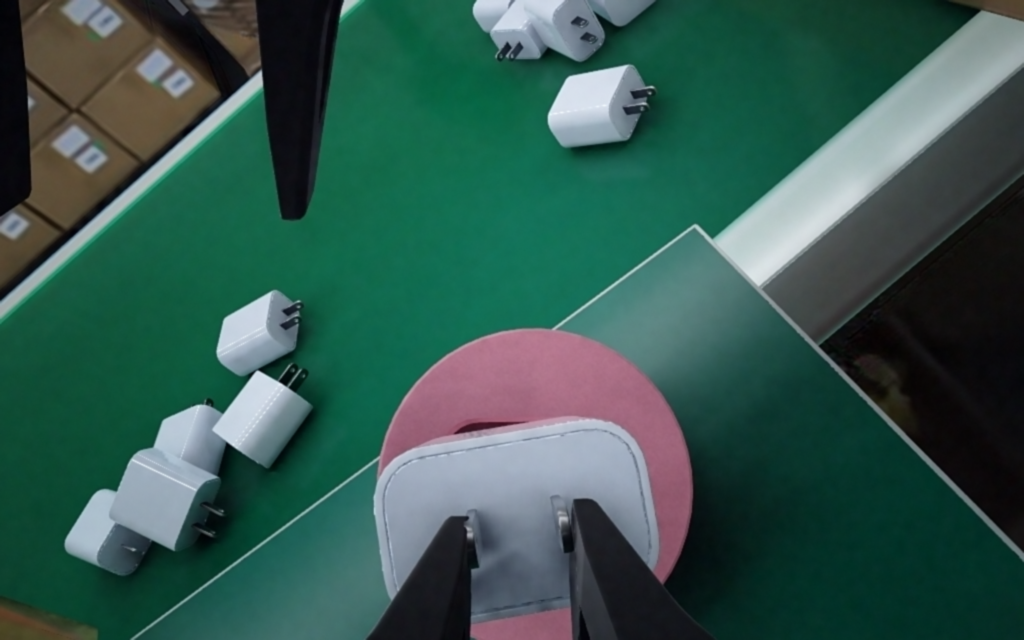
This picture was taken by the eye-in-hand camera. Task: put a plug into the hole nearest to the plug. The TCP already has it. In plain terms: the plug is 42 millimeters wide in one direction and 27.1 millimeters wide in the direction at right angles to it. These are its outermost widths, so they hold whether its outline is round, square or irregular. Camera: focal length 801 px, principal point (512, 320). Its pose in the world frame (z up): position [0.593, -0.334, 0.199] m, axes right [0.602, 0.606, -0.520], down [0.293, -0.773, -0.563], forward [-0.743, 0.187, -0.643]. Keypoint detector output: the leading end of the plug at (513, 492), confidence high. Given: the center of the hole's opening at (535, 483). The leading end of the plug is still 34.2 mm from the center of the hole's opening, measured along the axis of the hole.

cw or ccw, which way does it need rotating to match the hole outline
cw
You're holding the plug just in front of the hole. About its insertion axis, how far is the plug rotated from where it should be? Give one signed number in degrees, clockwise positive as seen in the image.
-9°
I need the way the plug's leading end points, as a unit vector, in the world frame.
[-0.71, 0.10, -0.70]
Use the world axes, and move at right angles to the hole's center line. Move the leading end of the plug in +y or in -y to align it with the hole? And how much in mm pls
+y, 4.3 mm
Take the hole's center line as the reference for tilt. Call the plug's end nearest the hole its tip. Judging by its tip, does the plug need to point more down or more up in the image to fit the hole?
down
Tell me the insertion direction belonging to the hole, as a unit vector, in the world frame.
[-0.68, 0.04, -0.74]
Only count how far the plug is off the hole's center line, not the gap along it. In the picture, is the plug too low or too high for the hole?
It's too low in the picture.
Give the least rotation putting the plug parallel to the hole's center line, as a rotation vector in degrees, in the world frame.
[-3, -3, 2]
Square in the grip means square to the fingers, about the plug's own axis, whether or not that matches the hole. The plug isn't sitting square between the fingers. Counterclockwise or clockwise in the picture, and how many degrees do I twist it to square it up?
Clockwise, 9°
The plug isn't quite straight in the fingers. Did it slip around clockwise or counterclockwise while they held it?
It slipped around counterclockwise, 9 degrees.
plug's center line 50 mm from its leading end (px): (517, 530)
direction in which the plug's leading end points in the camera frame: [-0.01, 0.11, 0.99]
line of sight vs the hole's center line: 2 deg
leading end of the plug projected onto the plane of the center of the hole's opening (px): (513, 489)
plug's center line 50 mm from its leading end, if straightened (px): (516, 501)
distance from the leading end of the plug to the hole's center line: 5.5 mm
